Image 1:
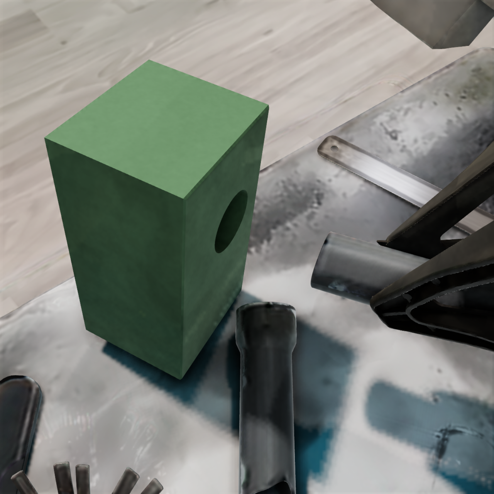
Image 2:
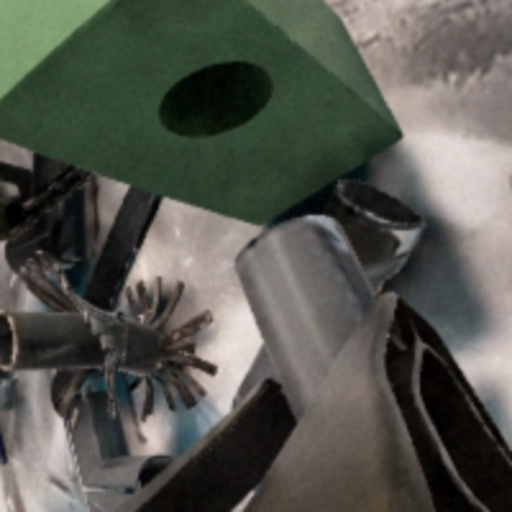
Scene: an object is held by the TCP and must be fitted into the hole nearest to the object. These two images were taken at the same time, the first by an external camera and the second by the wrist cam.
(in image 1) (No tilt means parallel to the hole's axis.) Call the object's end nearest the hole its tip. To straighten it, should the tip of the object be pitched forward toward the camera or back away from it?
The tip should be pitched forward toward the camera.

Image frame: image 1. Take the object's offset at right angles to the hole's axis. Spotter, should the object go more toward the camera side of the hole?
Yes

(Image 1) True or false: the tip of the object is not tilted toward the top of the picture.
True

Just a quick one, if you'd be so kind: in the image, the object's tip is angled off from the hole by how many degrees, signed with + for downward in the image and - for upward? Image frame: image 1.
+7°
